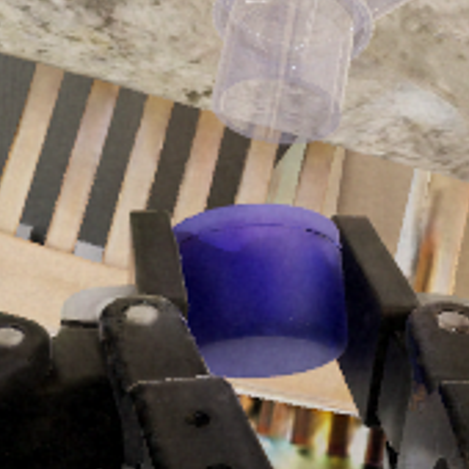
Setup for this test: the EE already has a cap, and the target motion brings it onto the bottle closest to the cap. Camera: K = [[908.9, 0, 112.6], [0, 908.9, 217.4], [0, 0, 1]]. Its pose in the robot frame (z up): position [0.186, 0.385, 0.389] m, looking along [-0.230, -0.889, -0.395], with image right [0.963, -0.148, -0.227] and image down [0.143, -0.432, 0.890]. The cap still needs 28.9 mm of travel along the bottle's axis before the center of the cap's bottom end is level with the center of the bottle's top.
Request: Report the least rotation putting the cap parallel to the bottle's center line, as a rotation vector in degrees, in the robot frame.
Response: [-1, -13, 0]
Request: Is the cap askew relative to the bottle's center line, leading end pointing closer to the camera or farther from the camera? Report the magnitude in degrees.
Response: farther, 0.5°
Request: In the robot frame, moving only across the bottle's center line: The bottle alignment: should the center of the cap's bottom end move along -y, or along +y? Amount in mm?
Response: -y, 2 mm
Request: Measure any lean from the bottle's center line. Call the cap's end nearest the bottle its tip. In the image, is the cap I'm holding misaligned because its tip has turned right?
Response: No
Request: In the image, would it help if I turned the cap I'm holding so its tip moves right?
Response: Yes
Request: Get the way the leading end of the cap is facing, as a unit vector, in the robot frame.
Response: [-0.23, 0.01, -0.97]
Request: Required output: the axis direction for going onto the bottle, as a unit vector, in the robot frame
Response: [0.00, 0.00, -1.00]
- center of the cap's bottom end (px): (249, 240)
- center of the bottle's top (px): (274, 110)
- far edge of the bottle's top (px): (268, 143)
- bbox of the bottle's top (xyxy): [211, 72, 341, 144]
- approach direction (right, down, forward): [0.23, -0.89, 0.39]
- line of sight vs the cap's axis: 66.4°
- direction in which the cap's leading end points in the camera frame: [0.00, -0.90, 0.43]
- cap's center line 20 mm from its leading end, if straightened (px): (230, 345)
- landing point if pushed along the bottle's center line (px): (274, 105)
